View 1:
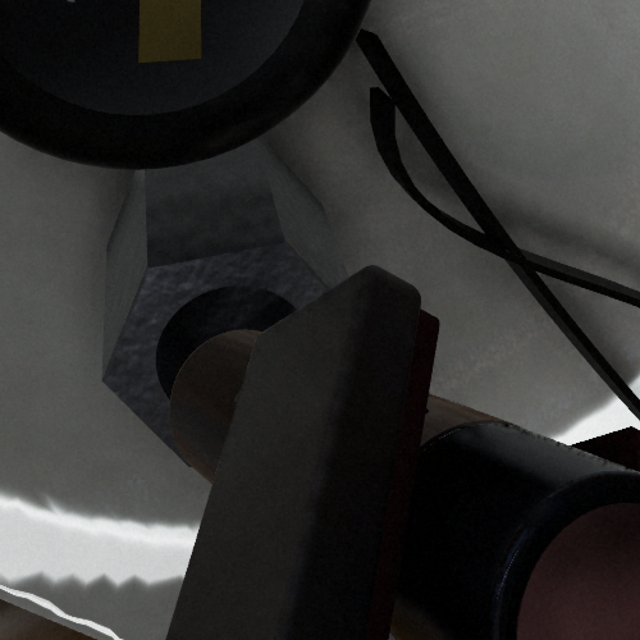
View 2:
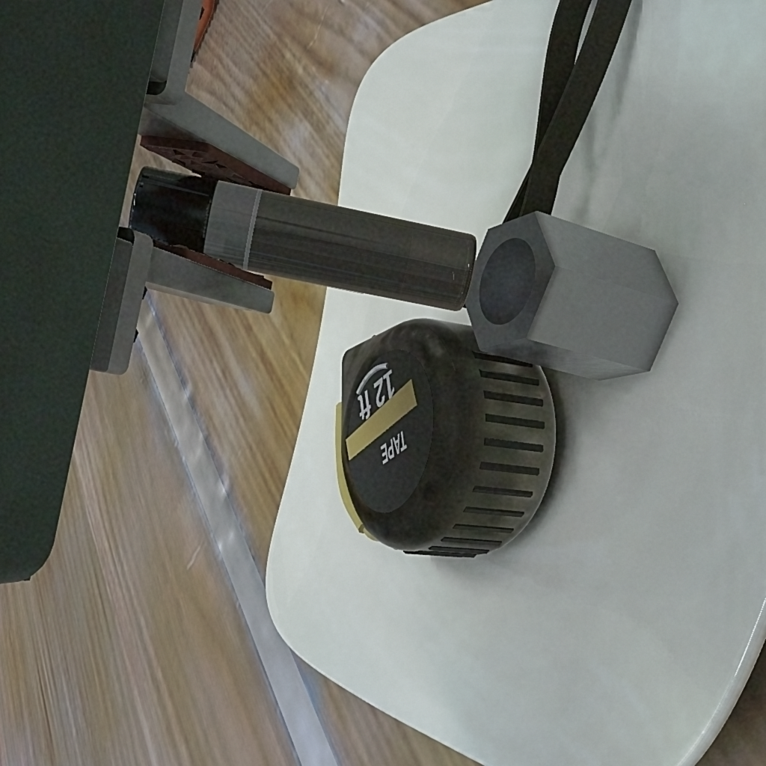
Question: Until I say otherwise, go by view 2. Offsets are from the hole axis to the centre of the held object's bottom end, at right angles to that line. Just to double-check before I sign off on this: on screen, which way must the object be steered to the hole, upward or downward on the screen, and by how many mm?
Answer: Upward, 1 mm
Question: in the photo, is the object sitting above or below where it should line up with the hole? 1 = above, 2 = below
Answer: 2
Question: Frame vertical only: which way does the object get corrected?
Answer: Toward the top
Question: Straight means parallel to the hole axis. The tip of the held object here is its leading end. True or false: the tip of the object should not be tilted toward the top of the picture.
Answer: True
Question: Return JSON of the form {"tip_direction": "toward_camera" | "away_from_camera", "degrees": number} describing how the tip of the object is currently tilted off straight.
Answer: {"tip_direction": "toward_camera", "degrees": 26}
